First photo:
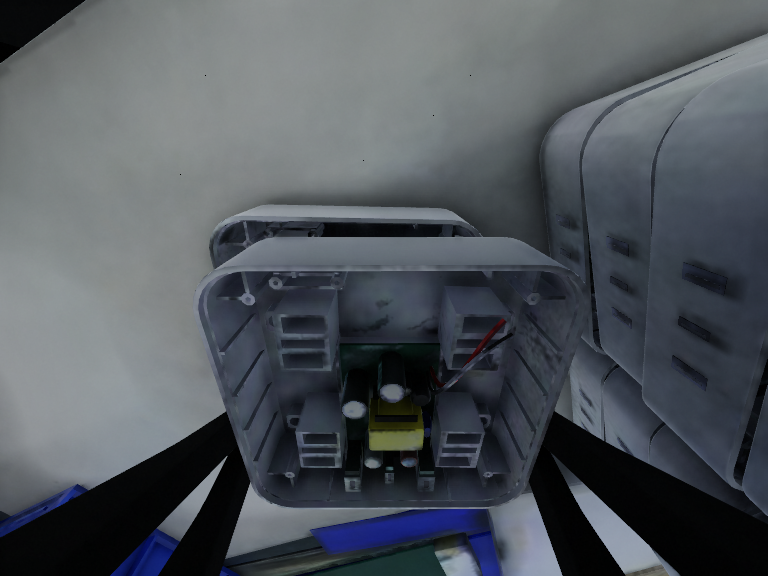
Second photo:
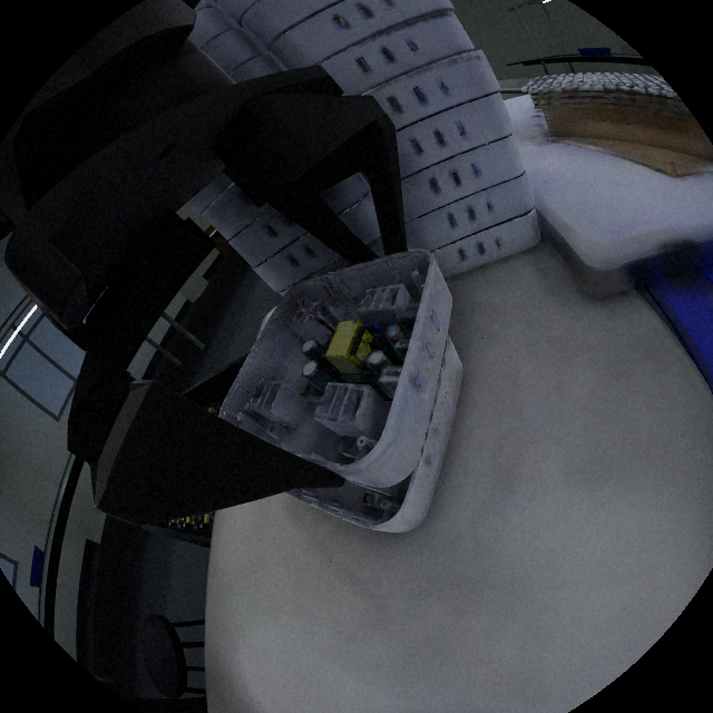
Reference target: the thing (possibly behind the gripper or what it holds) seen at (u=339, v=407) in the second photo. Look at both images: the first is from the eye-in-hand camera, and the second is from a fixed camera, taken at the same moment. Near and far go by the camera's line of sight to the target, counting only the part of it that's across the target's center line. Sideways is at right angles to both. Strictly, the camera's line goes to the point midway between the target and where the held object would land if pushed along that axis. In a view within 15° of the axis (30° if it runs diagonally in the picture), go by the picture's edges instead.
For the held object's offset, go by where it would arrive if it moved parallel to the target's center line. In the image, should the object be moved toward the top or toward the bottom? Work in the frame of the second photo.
Bottom
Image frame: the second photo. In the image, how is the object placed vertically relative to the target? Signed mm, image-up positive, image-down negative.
+14 mm
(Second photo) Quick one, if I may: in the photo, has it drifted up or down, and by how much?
Up, 14 mm
